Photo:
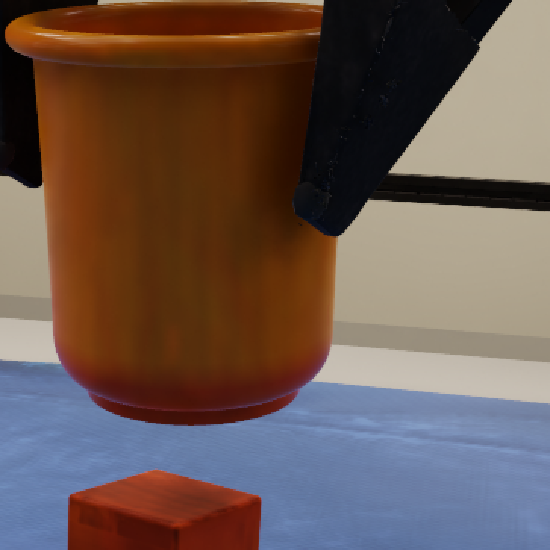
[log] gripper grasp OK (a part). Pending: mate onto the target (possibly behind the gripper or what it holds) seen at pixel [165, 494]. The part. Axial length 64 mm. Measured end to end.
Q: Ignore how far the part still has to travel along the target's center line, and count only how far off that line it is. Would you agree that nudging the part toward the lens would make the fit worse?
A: No
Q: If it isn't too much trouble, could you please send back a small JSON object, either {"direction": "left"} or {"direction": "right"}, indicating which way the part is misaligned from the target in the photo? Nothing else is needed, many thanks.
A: {"direction": "right"}
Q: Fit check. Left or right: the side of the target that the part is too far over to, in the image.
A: Right
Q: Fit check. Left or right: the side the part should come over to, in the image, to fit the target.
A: Left
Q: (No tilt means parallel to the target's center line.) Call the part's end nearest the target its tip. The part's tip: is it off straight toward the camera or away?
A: Away, by 6.5°.
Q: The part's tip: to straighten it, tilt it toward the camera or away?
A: Toward, by 6.5°.
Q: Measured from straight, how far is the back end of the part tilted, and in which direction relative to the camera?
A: 6.5°, toward the camera
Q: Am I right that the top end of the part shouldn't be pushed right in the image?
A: No
